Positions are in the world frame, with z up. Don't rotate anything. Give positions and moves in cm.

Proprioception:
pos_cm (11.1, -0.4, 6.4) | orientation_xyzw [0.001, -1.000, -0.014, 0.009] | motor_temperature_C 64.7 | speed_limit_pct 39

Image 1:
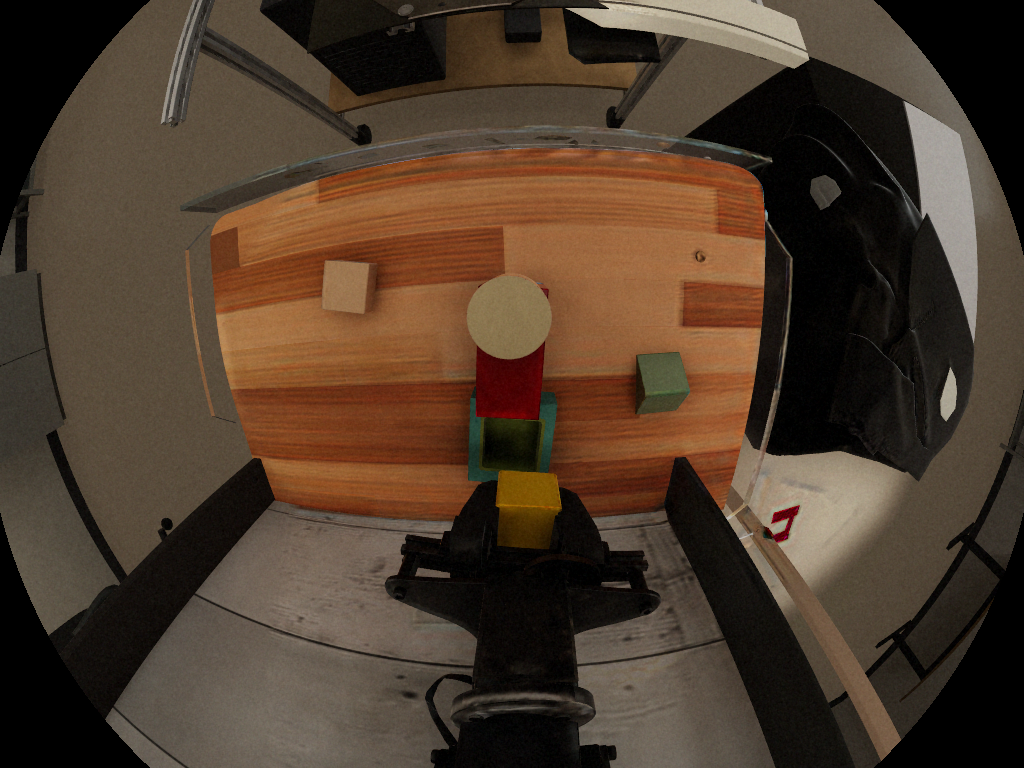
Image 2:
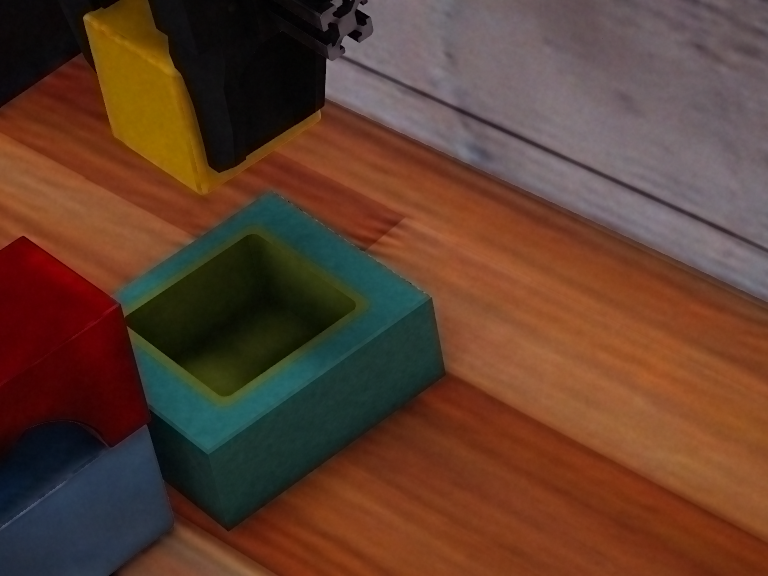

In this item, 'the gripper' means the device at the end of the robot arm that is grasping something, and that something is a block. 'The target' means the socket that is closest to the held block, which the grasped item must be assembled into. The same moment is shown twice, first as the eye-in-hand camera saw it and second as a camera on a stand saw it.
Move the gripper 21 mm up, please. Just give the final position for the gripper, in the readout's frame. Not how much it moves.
(11.1, -0.4, 8.5)
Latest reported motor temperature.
64.7 C
